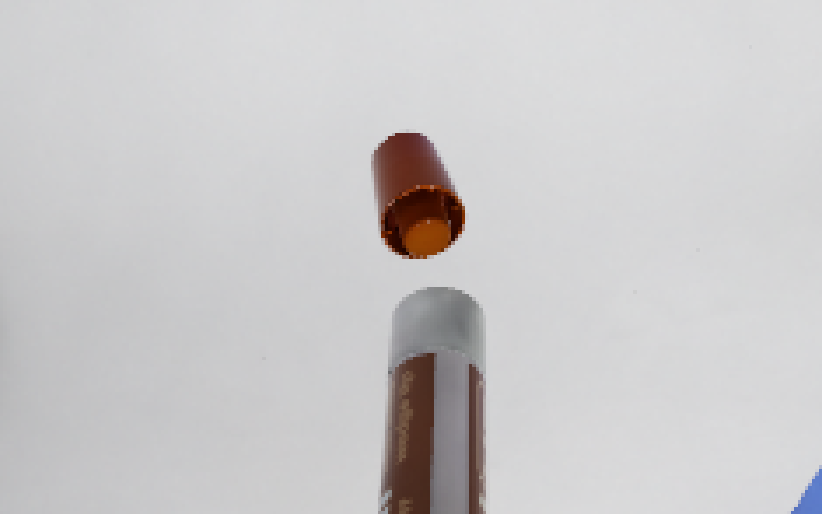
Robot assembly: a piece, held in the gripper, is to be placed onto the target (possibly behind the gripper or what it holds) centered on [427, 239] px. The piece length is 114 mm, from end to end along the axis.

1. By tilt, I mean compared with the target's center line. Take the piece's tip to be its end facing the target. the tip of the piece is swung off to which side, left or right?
right

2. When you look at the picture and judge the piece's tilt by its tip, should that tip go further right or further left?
The tip should go further left.

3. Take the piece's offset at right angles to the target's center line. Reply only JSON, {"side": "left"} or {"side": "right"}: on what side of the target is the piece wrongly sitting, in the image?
{"side": "left"}

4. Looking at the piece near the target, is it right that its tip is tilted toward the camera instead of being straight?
No

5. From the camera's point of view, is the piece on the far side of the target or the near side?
The near side
